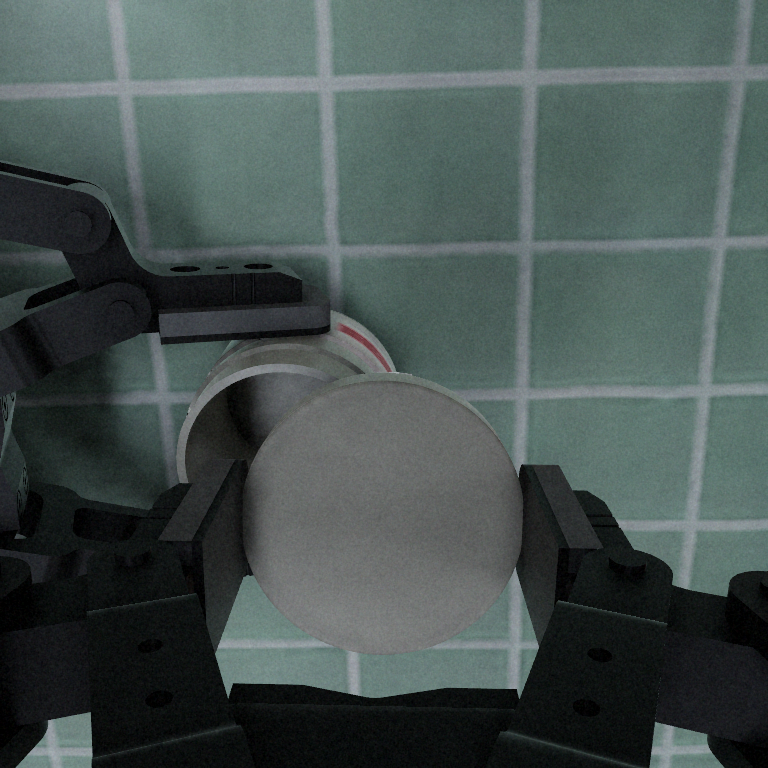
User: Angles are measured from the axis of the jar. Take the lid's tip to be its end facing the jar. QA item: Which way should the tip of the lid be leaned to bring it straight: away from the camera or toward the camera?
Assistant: The tip should be leaned 10.6° toward the camera.
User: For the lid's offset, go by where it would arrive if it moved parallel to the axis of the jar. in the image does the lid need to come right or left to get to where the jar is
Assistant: left
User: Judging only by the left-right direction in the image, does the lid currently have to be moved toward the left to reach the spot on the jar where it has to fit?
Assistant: Yes
